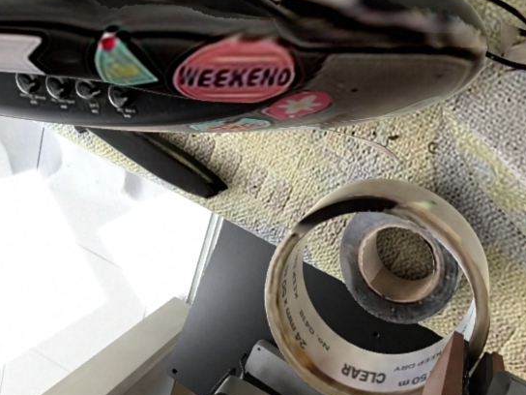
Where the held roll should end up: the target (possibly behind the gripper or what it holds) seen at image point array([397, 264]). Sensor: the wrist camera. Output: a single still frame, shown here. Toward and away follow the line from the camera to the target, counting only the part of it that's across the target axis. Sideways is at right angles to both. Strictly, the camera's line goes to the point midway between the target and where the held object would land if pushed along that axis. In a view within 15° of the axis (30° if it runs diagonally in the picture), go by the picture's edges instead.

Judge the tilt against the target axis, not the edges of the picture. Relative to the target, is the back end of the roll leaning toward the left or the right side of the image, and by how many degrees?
Toward the right side, 5 degrees
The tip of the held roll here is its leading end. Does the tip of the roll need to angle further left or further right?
Further right
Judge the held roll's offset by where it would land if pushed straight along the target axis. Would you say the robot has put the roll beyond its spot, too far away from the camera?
No
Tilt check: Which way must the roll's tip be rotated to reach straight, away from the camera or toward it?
The tip must be rotated 5° toward the camera.
